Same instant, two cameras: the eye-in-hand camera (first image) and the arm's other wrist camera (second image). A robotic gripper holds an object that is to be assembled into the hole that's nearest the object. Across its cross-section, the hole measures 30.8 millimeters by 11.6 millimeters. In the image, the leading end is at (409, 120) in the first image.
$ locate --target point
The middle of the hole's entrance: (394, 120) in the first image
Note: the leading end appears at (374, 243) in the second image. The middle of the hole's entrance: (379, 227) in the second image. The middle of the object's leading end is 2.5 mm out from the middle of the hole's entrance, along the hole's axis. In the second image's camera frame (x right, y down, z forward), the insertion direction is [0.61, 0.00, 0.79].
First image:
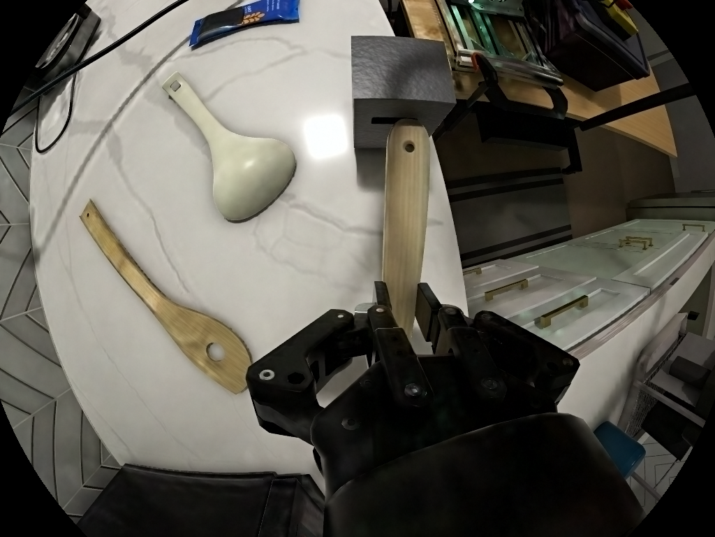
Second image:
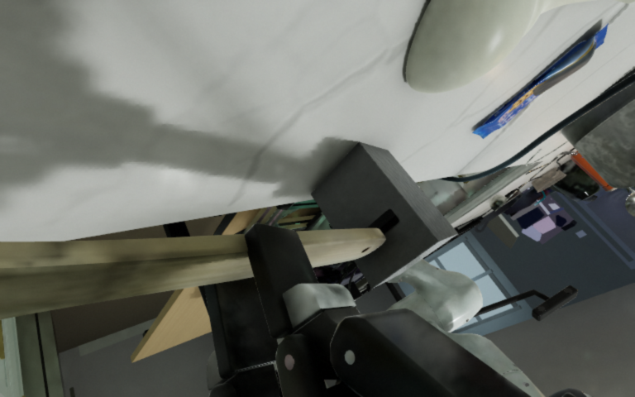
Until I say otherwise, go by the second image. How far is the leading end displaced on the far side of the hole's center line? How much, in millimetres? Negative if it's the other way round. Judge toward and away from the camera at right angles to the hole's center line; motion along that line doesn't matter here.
5
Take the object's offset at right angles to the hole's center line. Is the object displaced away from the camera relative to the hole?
Yes
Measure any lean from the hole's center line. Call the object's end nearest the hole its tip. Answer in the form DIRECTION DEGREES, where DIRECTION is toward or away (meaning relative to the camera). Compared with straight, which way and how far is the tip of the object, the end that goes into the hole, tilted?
away 5
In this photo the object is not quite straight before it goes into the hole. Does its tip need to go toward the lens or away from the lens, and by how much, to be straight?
Toward the lens, 5°
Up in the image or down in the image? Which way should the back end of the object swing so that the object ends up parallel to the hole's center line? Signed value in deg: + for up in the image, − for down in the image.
-4
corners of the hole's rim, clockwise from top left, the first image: (371, 117), (418, 118), (414, 124), (370, 124)
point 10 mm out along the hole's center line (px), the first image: (395, 134)
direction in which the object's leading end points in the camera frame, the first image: [0.07, -0.98, -0.16]
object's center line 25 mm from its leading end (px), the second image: (359, 244)
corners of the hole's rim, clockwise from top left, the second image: (359, 233), (390, 207), (400, 221), (368, 246)
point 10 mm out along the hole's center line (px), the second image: (372, 228)
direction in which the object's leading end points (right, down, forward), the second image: [0.56, 0.09, 0.82]
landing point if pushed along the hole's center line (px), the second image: (376, 242)
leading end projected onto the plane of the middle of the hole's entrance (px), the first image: (408, 116)
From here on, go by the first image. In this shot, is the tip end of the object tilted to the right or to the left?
It's tilted to the right.
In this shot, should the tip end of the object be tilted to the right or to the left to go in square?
It should be tilted to the left.
